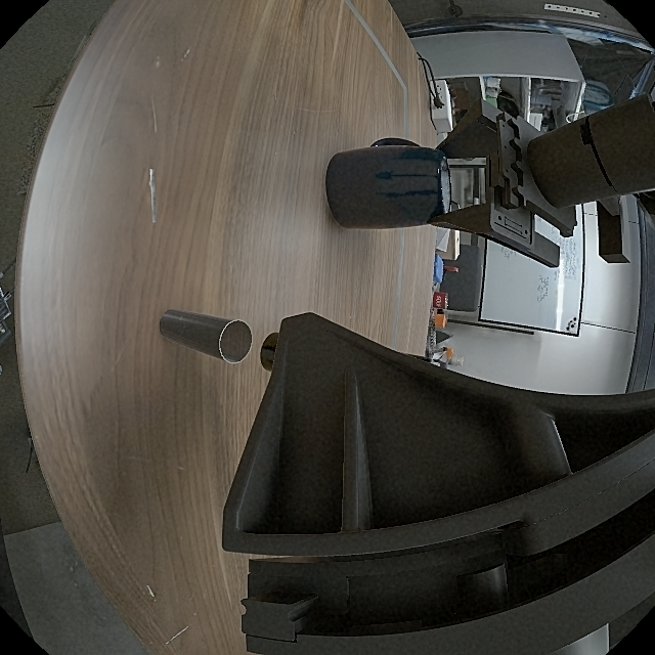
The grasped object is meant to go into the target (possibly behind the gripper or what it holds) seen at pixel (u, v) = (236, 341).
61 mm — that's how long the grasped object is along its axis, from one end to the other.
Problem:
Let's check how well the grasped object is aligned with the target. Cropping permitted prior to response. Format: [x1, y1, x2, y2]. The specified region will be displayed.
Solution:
[180, 270, 300, 390]
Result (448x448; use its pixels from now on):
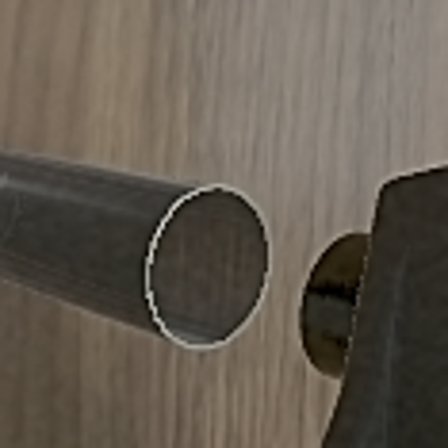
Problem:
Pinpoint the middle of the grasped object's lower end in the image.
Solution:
x=346, y=304
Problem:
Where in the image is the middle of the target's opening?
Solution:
x=212, y=268
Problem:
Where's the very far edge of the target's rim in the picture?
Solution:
x=266, y=282
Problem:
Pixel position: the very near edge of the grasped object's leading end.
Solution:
x=300, y=293
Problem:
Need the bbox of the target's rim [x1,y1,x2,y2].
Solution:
[150, 189, 269, 345]
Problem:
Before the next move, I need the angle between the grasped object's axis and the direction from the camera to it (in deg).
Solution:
53 deg
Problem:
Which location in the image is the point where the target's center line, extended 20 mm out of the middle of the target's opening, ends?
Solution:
x=342, y=300
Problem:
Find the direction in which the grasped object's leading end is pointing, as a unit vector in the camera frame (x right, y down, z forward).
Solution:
[-0.87, -0.15, 0.46]
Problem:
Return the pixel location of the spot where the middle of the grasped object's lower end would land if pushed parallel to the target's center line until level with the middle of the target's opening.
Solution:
x=237, y=277
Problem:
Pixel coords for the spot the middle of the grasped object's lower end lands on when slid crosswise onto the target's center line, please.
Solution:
x=321, y=295
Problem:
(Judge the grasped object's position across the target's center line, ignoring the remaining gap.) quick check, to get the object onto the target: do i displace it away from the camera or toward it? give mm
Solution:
toward the camera, 4 mm
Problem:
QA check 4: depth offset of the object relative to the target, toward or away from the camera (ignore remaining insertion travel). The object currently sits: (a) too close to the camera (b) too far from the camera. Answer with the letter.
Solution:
b
